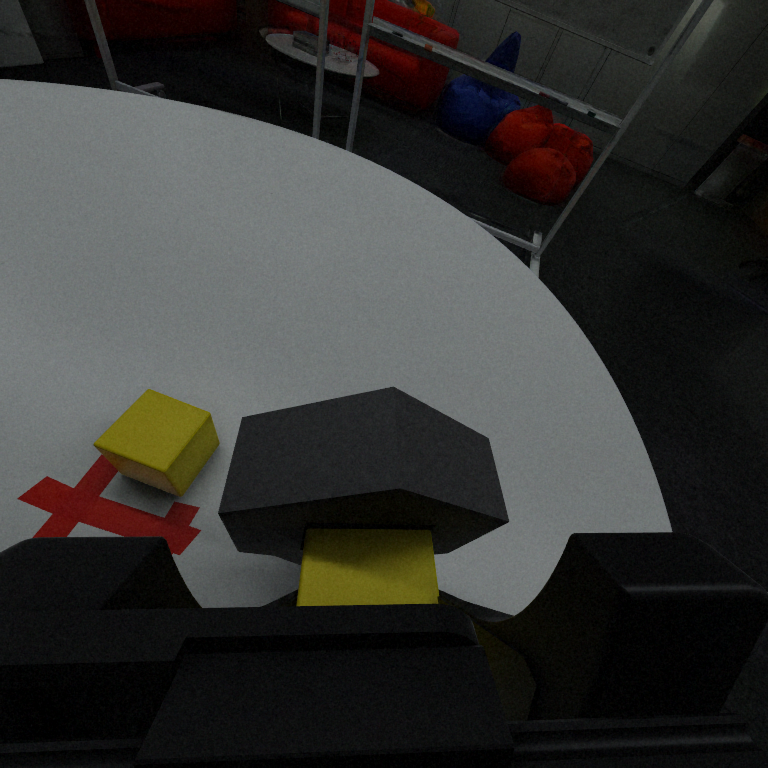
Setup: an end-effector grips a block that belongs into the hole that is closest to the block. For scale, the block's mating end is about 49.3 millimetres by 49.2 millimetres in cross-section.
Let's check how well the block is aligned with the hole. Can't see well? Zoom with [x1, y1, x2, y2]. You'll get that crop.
[230, 410, 500, 680]
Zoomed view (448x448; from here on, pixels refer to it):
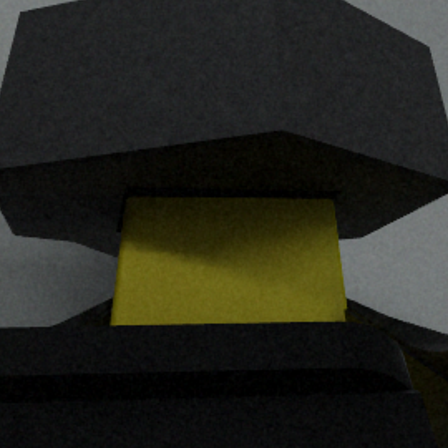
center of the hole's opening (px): [218, 214]
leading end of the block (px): [221, 231]
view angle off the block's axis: 72°
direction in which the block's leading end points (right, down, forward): [-0.04, -0.71, 0.70]
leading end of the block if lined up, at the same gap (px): [218, 230]
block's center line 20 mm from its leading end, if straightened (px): [221, 321]
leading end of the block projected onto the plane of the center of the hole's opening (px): [221, 214]
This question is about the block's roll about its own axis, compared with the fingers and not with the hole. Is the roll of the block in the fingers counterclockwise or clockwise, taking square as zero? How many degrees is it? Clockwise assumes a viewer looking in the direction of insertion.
clockwise, 6°
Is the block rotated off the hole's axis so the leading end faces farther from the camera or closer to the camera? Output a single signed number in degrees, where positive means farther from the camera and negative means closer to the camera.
8
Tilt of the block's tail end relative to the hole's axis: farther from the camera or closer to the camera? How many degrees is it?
closer, 8°
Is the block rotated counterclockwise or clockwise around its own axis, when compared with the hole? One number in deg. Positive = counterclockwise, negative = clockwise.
5
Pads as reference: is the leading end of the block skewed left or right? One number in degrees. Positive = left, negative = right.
1
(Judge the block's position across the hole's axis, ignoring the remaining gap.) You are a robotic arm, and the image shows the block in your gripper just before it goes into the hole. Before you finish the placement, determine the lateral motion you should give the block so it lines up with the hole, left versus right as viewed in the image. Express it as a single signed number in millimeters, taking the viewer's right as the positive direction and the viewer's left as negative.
-0.9 mm
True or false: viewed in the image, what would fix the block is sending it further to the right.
False
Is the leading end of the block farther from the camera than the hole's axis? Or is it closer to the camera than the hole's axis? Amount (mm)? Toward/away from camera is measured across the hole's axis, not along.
farther, 0.6 mm
